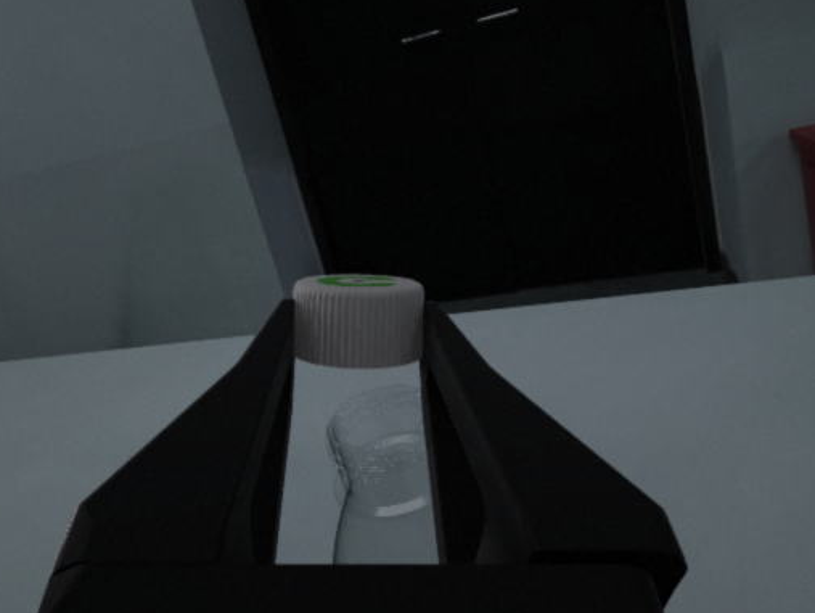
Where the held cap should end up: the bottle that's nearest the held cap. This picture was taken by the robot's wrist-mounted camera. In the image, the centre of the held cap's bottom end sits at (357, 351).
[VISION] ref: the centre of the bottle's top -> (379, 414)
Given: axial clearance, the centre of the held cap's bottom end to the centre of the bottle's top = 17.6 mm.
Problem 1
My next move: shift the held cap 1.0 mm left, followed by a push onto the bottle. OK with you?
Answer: No. That move goes the wrong way. Tilt the held cap's top 17° left and 11° to the near side, pivoting on its leading end. Move the held cap 1.0 mm right. Then guide it straight on.
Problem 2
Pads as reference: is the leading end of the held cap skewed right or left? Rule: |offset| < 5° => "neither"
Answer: neither
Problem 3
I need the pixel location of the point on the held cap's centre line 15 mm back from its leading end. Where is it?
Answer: (358, 289)
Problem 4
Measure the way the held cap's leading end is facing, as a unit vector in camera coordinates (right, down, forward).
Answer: [-0.02, 1.00, 0.03]
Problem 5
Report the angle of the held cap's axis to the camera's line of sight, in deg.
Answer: 77°
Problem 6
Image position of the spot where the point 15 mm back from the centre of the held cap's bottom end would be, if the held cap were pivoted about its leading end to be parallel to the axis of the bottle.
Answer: (341, 295)
